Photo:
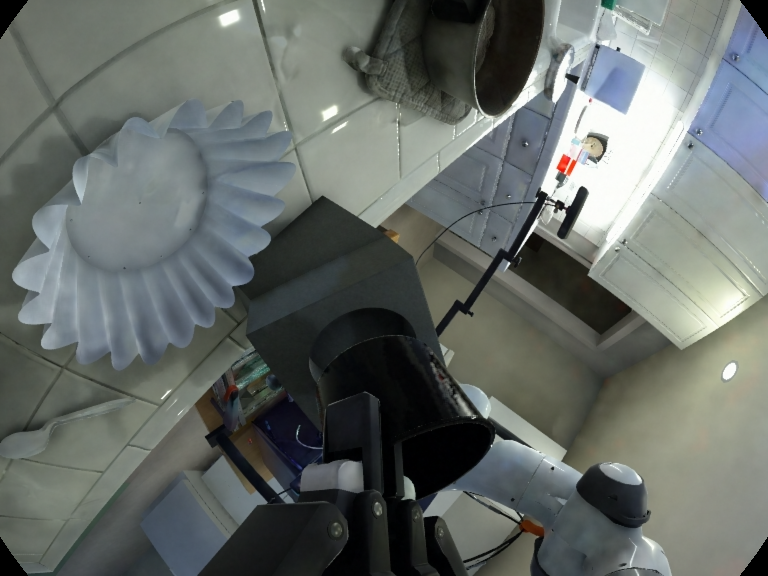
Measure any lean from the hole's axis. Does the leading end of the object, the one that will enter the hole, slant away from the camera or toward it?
toward

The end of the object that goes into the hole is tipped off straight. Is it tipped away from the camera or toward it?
toward

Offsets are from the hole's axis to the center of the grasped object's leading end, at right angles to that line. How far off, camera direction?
7.9 mm too close to the camera.

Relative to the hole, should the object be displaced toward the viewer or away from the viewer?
Away from the viewer

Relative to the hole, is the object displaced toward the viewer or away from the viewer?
Toward the viewer
